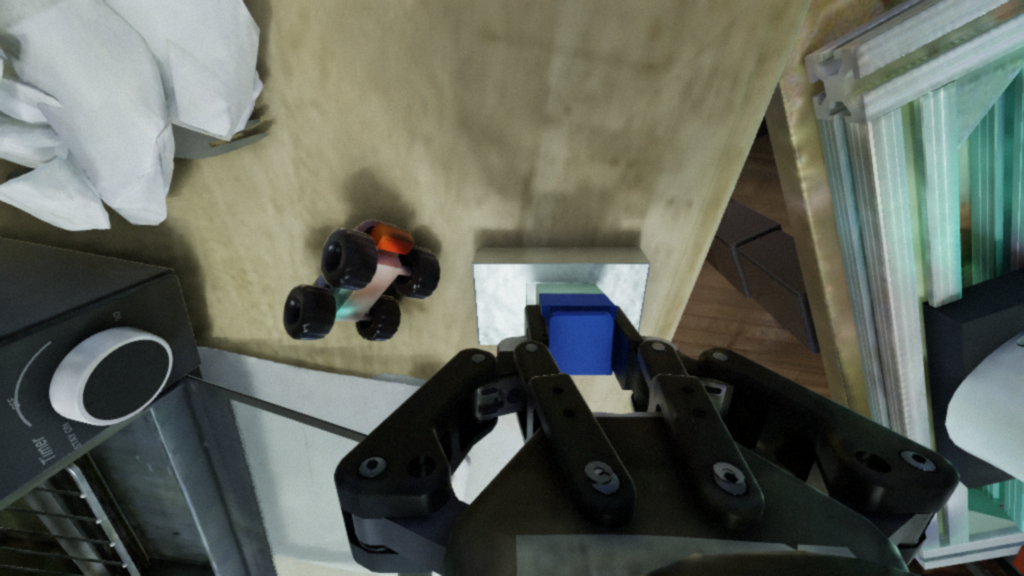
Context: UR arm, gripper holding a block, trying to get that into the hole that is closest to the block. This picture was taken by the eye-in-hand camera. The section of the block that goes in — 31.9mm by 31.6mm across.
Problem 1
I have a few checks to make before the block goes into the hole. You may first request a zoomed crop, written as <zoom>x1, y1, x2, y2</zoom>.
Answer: <zoom>480, 220, 650, 390</zoom>
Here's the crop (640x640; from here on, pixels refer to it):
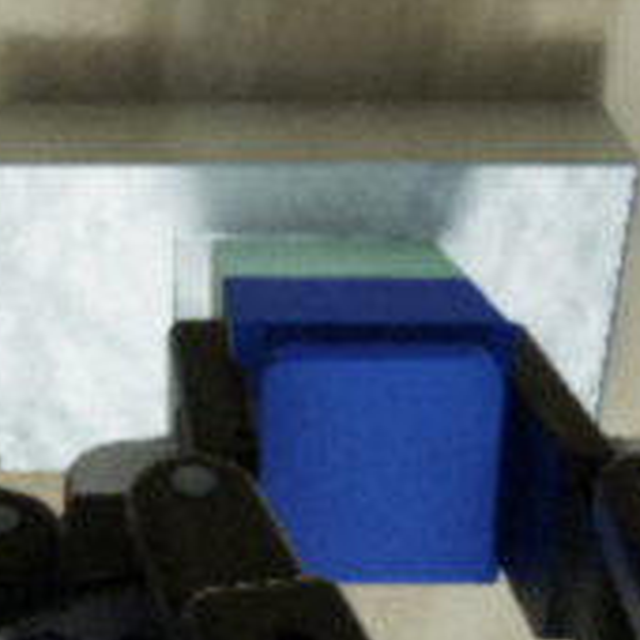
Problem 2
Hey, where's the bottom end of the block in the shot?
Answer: (319, 347)
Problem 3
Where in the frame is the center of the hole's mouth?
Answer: (284, 333)
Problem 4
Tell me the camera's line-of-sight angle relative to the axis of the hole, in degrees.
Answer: 31°
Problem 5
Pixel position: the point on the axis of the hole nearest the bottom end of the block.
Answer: (287, 360)
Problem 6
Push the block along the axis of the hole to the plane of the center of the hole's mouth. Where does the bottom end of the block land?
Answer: (316, 320)
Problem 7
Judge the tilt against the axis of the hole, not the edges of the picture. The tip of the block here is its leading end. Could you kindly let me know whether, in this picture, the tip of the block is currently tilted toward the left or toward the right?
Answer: The tip is tilted toward the left.
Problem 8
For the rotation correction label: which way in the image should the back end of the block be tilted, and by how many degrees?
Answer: Left, 6°
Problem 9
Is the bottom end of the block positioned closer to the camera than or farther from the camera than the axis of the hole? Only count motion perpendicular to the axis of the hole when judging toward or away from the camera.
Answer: closer
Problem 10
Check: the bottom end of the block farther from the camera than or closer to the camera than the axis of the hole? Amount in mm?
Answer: closer, 1.6 mm
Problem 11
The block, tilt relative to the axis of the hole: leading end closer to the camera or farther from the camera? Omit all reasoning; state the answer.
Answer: farther
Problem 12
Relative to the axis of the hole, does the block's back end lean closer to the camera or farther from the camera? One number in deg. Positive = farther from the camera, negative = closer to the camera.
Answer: -13
